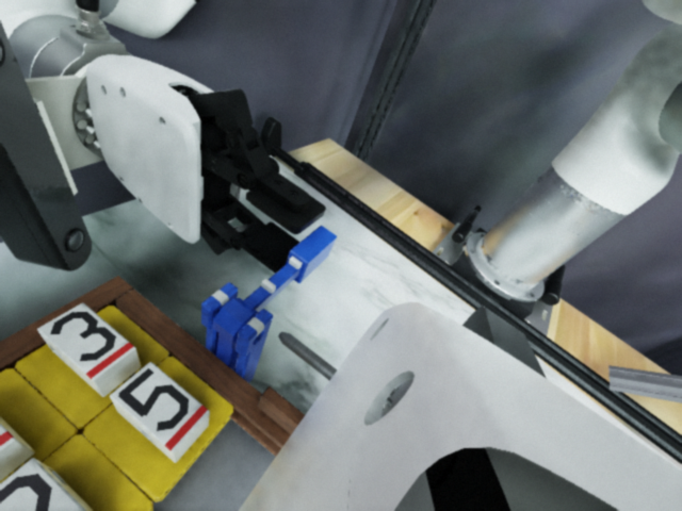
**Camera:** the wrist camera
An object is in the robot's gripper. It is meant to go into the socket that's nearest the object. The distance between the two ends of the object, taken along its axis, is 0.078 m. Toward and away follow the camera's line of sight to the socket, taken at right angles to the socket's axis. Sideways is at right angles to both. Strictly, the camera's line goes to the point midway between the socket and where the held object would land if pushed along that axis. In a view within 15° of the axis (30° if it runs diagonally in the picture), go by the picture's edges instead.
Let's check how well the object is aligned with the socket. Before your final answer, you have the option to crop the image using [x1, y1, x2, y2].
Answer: [230, 290, 340, 400]
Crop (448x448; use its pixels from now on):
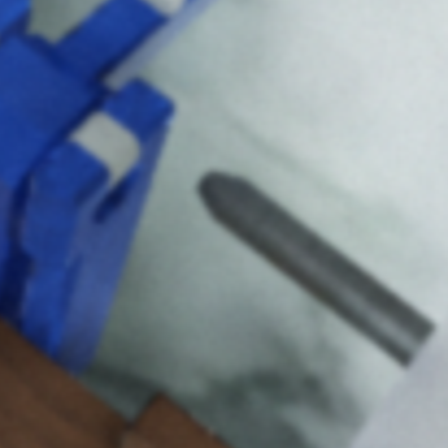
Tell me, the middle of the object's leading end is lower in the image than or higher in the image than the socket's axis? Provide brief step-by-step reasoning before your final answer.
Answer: Leading end at (203, 178), socket at (115, 195)
Gap along the axis ≈ 7.9 mm
Pushed straight in, it lands at (152, 139)
Its miss has a component of 66.5 px toward the top of the picture
Scale that way ≈ 8.61 px/mm
Offset = 66.5 / 8.61 = 7.7 mm
Answer: Higher
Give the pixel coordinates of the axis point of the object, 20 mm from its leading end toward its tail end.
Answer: (334, 280)
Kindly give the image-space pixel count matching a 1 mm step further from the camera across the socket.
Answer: 1.7
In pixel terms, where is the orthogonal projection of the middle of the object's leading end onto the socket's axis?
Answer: (165, 234)
